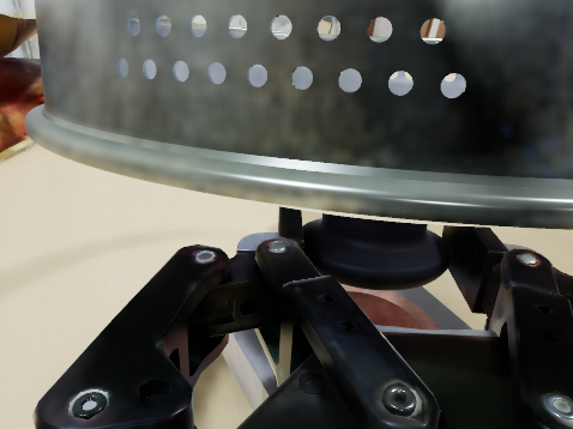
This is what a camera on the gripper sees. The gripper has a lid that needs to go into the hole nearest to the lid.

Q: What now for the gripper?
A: Tilt the lid's top 3° right and 14° to the near side, pivoting on its leading end. Move the lid 2.5 mm to the near side. Then slide it straight in.
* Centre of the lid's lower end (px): [369, 263]
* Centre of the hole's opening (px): [357, 340]
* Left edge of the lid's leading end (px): [304, 254]
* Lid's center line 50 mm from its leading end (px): [383, 122]
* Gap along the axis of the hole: 36.6 mm
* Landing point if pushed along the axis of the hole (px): [357, 336]
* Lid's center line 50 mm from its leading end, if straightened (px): [391, 132]
